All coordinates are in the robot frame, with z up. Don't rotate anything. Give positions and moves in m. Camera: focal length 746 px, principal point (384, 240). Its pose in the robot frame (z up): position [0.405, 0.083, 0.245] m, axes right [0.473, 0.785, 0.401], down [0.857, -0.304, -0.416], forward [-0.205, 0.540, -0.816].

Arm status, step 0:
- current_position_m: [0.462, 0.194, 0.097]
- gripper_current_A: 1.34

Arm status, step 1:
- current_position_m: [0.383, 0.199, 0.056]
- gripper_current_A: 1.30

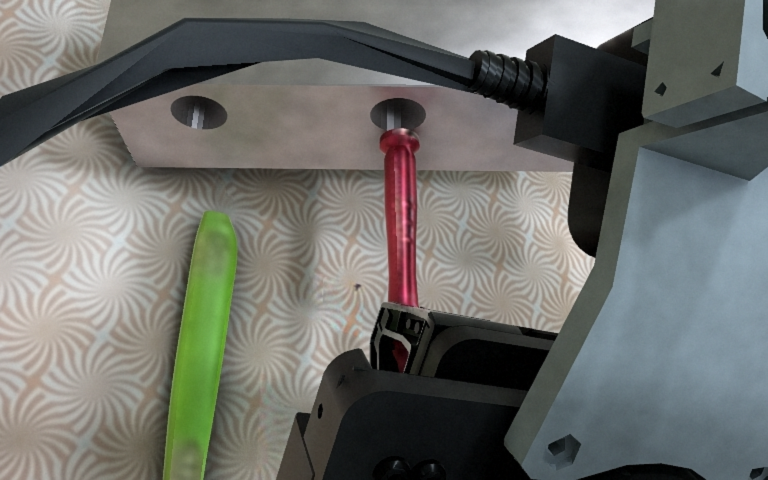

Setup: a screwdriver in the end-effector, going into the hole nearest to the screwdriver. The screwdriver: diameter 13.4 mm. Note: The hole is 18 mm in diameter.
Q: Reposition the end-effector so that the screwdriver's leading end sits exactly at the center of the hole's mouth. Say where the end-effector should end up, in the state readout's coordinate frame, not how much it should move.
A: [0.380, 0.195, 0.066]

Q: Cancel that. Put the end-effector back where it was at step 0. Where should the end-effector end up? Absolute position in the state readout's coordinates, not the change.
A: [0.462, 0.194, 0.097]

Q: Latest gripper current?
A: 1.30 A
